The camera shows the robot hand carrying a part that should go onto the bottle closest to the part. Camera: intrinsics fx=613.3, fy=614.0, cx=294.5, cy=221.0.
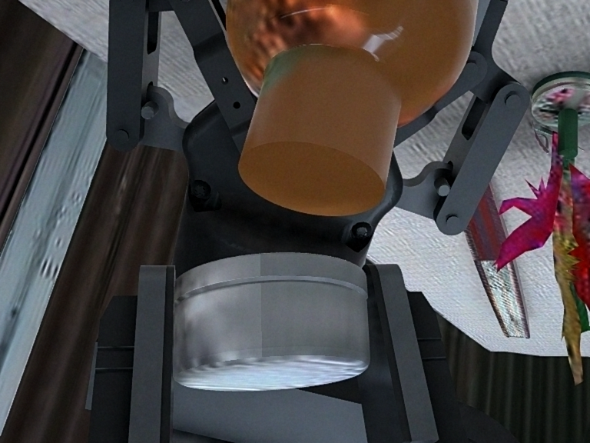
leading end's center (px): [269, 285]
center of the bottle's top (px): [310, 182]
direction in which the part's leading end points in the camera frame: [-0.07, -0.92, 0.39]
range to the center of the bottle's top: 14.1 cm
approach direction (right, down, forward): [0.19, -0.89, 0.40]
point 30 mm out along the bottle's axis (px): [285, 306]

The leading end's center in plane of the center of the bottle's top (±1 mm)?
no
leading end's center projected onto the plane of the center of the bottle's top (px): [293, 178]

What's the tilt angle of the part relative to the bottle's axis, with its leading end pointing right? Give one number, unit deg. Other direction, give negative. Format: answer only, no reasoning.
-15

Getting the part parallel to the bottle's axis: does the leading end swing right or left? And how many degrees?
right, 15°
